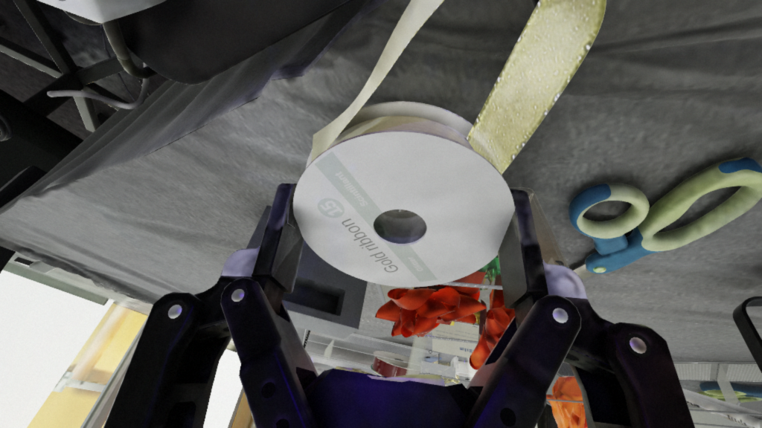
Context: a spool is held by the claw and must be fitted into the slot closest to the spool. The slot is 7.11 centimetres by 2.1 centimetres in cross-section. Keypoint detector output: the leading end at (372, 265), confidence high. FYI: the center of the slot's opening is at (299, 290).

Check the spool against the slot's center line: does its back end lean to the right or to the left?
Left
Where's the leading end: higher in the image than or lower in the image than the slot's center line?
Lower
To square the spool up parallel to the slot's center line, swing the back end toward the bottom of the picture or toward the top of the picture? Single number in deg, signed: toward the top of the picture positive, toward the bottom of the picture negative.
-10.9
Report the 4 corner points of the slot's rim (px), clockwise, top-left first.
(258, 264), (346, 290), (340, 316), (246, 290)
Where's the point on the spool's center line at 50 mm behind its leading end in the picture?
(407, 194)
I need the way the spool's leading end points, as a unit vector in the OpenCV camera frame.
[-0.29, 0.67, 0.69]
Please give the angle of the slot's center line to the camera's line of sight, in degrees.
19.1°
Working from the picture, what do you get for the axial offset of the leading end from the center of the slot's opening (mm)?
100.0 mm
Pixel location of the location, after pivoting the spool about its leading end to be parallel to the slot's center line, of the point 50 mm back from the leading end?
(420, 216)
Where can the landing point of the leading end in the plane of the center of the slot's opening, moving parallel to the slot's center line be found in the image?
(325, 314)
